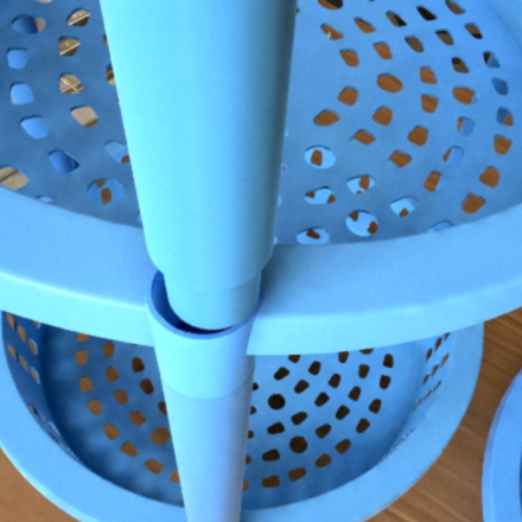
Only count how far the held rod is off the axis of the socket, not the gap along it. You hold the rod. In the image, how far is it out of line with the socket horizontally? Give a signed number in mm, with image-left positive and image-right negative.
-2 mm

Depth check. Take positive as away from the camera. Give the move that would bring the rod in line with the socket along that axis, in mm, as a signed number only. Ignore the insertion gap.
+1

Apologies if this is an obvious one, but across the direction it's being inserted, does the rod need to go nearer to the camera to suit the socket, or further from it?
further

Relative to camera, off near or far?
Near
